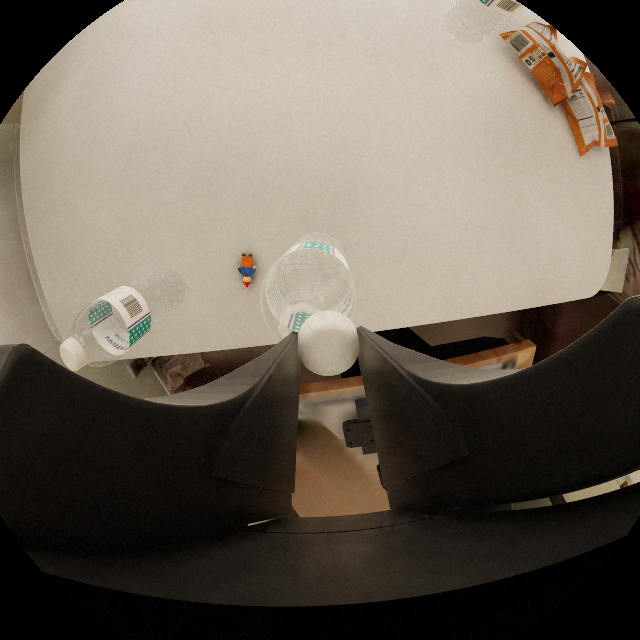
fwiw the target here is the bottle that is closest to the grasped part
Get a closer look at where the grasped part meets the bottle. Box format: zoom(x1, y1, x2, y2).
zoom(260, 250, 440, 430)
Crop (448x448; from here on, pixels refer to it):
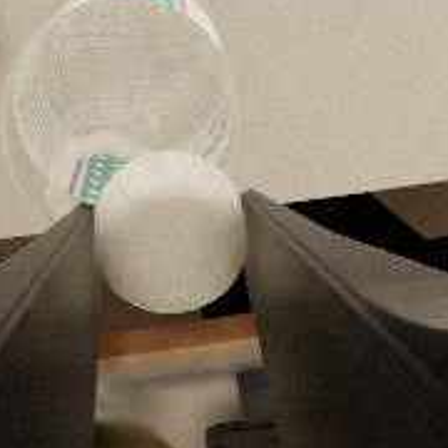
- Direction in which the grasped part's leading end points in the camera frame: [-0.01, -0.35, 0.94]
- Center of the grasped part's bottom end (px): (168, 221)

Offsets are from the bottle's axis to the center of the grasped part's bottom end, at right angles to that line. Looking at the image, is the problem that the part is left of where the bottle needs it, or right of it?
It's right of it.

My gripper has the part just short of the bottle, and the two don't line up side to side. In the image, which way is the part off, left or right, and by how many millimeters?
Right, 13.3 mm
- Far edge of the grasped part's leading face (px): (160, 285)
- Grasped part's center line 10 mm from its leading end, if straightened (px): (168, 248)
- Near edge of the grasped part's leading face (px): (178, 151)

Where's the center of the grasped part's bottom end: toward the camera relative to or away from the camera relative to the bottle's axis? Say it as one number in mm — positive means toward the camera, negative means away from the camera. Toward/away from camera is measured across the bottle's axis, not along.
-0.5
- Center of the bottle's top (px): (102, 199)

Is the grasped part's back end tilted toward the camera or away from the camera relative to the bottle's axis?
Toward

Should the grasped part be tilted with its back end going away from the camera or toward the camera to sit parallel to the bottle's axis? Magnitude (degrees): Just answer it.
Away, 4°
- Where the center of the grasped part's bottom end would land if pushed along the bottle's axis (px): (169, 209)
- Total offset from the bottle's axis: 13.3 mm
